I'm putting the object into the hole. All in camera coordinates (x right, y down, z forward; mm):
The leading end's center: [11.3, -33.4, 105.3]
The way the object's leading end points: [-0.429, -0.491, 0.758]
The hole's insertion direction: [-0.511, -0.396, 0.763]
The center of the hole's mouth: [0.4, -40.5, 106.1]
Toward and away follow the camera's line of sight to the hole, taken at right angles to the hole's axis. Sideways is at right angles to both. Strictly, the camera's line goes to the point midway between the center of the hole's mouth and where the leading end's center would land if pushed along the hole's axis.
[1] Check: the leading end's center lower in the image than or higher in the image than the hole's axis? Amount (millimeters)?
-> 3.9 mm lower

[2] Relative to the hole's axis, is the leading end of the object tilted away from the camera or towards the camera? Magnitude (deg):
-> 4 deg away

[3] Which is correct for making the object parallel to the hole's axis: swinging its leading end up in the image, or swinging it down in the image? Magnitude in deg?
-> 6 deg down

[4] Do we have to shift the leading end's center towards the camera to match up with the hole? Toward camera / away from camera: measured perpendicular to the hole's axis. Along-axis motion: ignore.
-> yes
